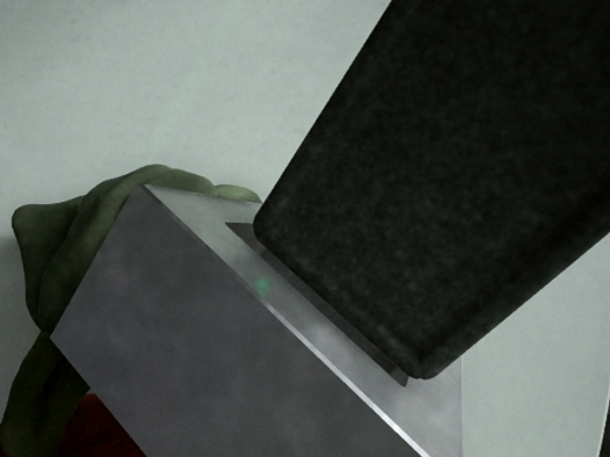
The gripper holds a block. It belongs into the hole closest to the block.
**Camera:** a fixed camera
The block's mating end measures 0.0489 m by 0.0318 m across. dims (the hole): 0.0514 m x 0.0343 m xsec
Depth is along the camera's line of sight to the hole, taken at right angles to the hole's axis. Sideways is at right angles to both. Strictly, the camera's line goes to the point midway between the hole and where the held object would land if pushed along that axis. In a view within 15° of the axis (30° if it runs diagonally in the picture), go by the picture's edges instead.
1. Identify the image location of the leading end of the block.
(349, 286)
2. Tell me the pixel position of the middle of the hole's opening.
(328, 288)
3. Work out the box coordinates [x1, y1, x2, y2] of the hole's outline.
[220, 220, 420, 388]
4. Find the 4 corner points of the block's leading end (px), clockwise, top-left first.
(247, 235), (305, 217), (436, 329), (413, 385)
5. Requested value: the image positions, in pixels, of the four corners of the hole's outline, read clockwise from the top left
(220, 220), (280, 224), (420, 346), (404, 388)
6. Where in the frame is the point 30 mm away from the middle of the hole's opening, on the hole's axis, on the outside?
(414, 187)
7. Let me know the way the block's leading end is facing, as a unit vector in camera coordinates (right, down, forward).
[-0.50, 0.71, 0.50]
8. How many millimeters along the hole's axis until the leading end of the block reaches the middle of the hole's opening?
4 mm
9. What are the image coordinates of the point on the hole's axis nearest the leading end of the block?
(339, 276)
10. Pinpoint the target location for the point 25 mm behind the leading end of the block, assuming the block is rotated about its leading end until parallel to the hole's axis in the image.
(423, 200)
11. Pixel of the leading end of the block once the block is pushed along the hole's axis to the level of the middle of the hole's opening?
(339, 298)
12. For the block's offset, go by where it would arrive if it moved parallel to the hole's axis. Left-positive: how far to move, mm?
3 mm
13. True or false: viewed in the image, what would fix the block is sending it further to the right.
False
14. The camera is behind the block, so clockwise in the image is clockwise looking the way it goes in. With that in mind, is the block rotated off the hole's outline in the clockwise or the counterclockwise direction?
It's rotated off in the counterclockwise direction.
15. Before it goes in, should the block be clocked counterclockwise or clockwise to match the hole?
clockwise
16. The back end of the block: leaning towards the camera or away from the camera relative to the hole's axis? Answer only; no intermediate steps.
Towards
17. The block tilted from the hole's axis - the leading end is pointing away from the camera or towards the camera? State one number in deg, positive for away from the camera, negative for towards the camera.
10
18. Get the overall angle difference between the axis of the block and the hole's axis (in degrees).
10
